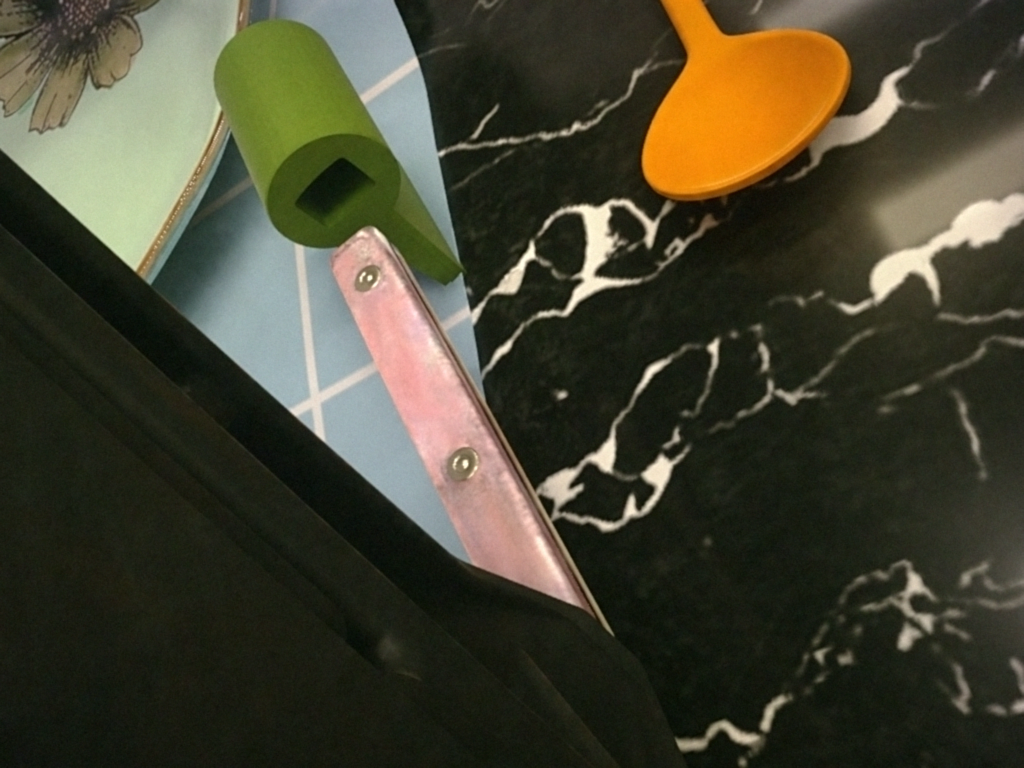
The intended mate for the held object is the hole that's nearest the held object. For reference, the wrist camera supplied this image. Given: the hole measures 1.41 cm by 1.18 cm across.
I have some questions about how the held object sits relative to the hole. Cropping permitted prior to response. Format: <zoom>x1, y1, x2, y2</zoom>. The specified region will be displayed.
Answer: <zoom>180, 140, 470, 430</zoom>
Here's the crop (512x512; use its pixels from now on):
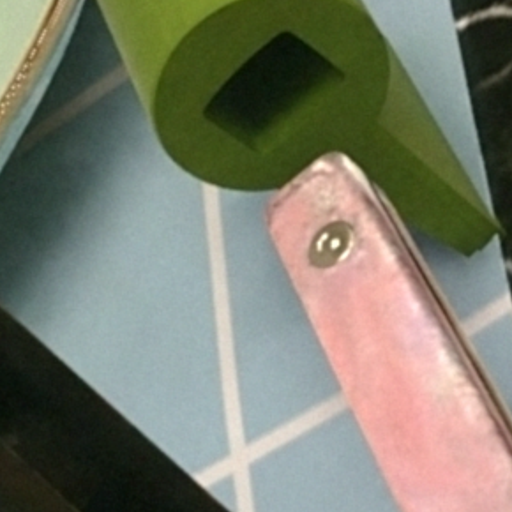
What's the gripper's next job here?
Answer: Twist the held object 6° anticlockwise, as seen from its tail end. Then push it straight in.
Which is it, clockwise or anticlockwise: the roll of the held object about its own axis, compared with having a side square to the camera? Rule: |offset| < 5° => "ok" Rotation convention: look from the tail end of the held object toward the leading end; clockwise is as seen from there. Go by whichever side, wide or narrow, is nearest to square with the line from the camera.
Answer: anticlockwise
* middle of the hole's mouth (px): (274, 94)
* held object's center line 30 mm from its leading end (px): (415, 379)
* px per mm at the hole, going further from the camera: 7.1
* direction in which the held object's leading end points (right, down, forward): [-0.40, -0.68, 0.61]
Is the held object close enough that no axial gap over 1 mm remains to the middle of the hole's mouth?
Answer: no
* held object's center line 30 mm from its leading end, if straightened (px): (413, 381)
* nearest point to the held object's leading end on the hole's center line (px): (324, 192)
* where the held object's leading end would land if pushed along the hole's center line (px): (268, 95)
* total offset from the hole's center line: 0.7 mm
